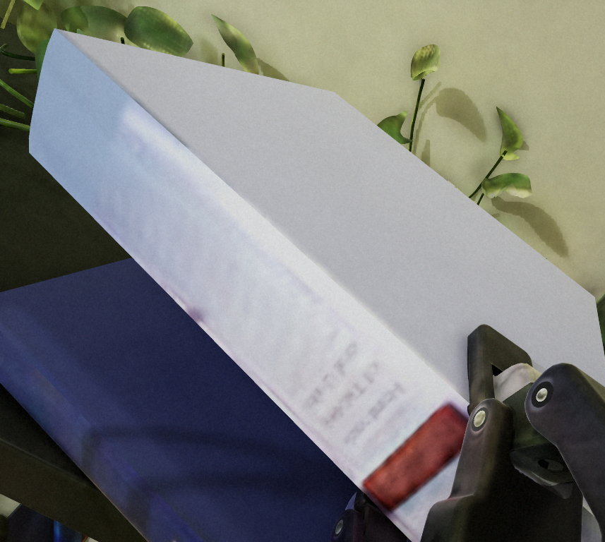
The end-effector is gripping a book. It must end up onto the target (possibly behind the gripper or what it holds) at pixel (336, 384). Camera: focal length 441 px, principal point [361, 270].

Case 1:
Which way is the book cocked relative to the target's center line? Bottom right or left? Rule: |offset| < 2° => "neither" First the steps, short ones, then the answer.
Bottom at [355, 280]
50 mm back along its center line: [408, 207]
If it were straight, that would be at [400, 202]
The difference has a component of 8.5 px right
At about 2.05 px/mm, that's 8.5 / 2.05 = 4.1 mm
Its top leans asin(4.1 / 50) = 5° that way, so its bottom points left
=> left
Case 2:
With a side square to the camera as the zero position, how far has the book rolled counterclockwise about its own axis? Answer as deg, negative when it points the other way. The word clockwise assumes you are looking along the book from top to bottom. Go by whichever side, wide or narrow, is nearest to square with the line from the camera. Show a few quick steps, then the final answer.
Across its bottom, its midline runs from [210, 151] to [532, 437]
Square to the camera, that would run from [179, 154] to [533, 406]
So it's rolled about 13° clockwise
=> -13
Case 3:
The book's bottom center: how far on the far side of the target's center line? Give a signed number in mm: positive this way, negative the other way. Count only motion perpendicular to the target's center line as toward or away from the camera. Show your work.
Bottom at [355, 280], target at [336, 384]
Gap along the axis ≈ 46.8 mm
Pushed straight on, it lands at [321, 340]
Its miss has a component of 29.0 px farther from the camera
Scale that way ≈ 1.16 px/mm
Offset = 29.0 / 1.16 = 25.0 mm
=> 25.0
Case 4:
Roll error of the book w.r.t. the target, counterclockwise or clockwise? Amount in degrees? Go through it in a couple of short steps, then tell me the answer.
Across its bottom, its midline runs from [210, 151] to [532, 437]
Matched to the target, that would run from [208, 151] to [532, 435]
So it's rolled about 1° clockwise
=> clockwise, 1°
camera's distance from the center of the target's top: 24.5 cm
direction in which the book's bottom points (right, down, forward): [-0.52, 0.72, 0.46]
